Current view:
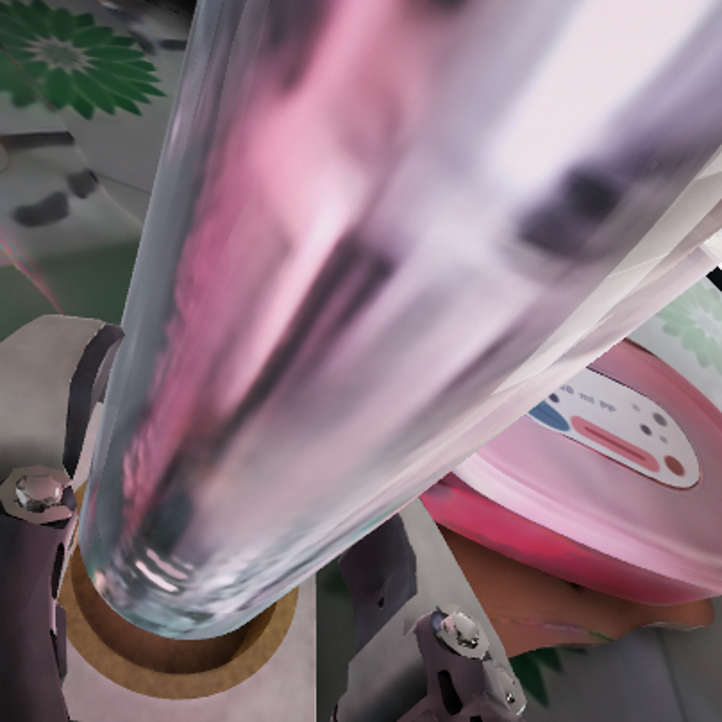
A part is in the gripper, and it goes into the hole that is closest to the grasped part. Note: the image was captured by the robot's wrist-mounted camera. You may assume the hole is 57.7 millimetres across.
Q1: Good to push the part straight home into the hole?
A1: Not yet. Swing the part's top 5 degrees to the left and 8 degrees toward the bottom of the picture, pivoting on its leading end. Move the part 2.4 mm to the right and 1.7 mm toward the bottom of the picture. Then guide it straight in.
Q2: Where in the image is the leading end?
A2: [179, 543]
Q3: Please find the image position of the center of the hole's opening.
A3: [181, 559]
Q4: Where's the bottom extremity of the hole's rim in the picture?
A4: [174, 674]
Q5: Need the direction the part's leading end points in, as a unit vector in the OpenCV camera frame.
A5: [-0.39, 0.62, 0.68]
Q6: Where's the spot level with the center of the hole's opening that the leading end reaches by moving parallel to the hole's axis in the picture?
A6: [173, 552]
